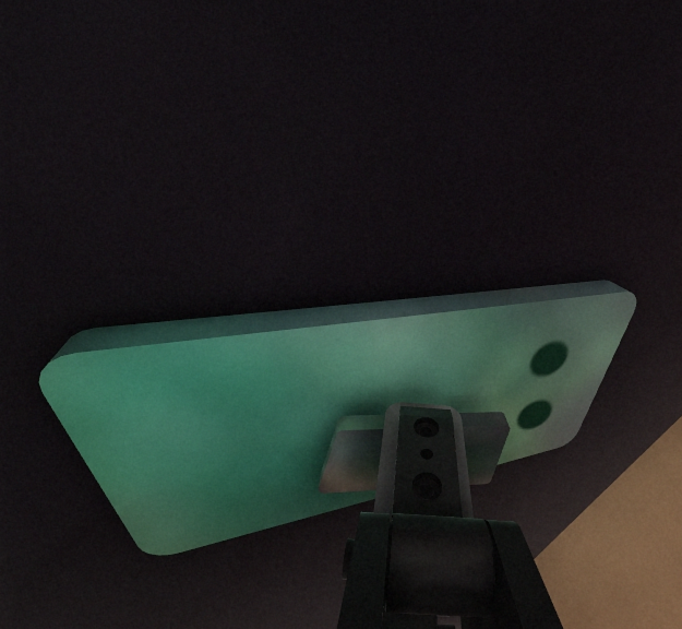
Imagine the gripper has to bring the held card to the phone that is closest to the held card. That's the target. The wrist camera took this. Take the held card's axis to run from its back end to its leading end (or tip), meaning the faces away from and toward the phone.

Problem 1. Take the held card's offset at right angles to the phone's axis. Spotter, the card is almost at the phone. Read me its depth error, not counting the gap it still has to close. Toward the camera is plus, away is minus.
-3 mm

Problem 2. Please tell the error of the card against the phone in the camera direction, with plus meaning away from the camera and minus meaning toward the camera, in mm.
+3 mm

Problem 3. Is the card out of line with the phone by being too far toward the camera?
No

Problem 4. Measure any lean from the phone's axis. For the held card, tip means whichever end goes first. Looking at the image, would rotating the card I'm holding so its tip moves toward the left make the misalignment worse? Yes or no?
No

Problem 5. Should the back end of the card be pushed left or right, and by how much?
Right, 13°

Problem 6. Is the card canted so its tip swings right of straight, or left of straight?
Right

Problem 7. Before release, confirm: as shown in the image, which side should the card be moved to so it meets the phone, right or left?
Right

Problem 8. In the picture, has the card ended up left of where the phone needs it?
Yes

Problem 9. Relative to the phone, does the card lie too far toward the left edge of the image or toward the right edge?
It lies too far toward the left edge.
